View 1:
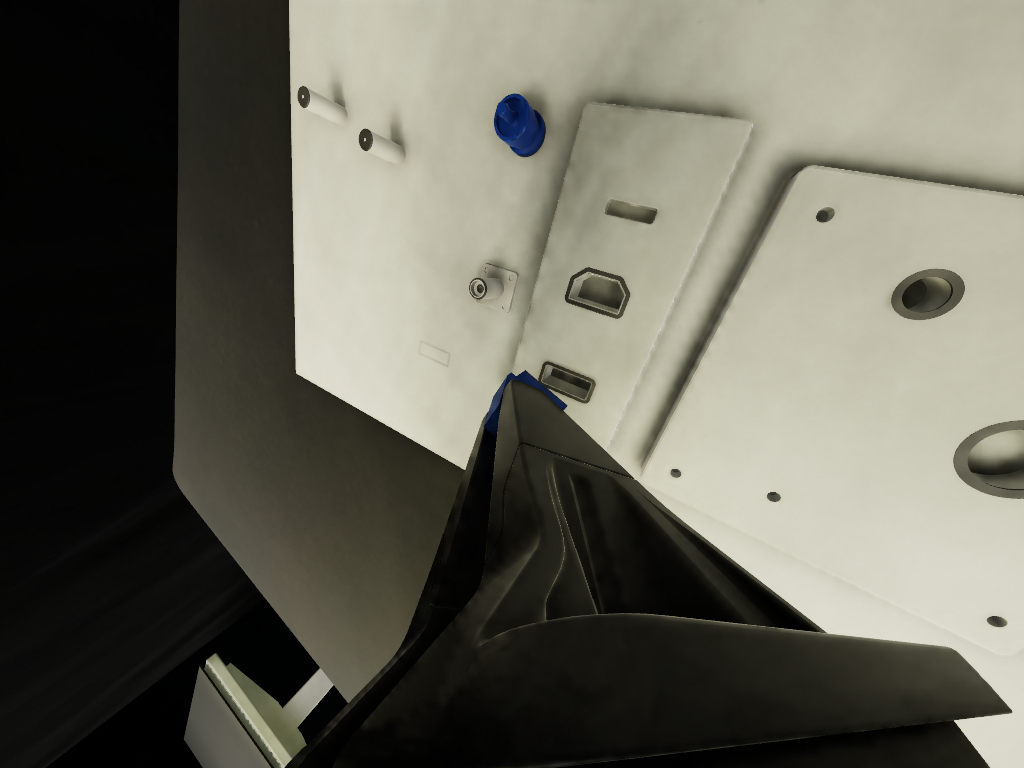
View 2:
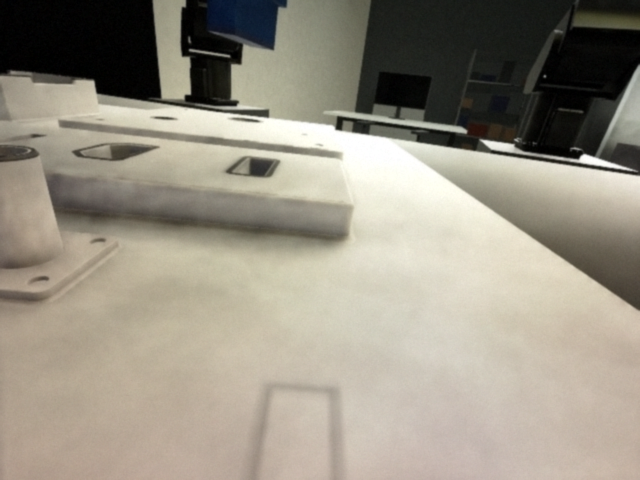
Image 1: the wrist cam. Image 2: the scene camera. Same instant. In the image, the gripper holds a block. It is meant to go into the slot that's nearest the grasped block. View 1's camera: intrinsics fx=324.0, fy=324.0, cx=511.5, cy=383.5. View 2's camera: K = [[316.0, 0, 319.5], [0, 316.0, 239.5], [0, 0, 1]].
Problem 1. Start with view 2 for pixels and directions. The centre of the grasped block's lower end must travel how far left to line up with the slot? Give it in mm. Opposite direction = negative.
-3.5
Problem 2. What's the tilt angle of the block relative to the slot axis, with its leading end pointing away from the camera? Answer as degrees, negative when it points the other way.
+1
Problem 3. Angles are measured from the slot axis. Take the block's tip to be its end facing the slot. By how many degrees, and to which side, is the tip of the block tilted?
4° to the left
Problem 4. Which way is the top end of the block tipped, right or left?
It's tipped right.
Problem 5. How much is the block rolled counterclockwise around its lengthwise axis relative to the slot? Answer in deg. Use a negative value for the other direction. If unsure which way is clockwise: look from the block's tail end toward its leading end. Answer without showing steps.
-18
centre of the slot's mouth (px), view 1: (565, 382)
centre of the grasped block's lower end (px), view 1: (540, 394)
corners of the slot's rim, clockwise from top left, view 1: (546, 365), (591, 383), (584, 399), (541, 381)
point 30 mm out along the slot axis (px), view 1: (539, 405)
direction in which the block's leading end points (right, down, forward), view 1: [0.46, -0.32, 0.83]
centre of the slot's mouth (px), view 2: (255, 165)
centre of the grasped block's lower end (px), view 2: (243, 41)
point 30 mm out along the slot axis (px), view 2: (259, 36)
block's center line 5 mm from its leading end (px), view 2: (245, 15)
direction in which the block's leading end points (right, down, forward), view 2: [-0.17, 0.89, 0.42]
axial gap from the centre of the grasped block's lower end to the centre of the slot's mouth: 28.4 mm
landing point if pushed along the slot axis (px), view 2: (242, 165)
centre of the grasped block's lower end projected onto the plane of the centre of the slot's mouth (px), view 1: (565, 374)
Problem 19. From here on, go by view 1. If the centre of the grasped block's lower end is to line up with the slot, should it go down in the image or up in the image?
down
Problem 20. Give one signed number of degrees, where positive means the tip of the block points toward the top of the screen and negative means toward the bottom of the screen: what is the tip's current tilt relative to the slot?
3
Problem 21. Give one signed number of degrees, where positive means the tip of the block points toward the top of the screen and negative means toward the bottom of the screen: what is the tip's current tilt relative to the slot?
3
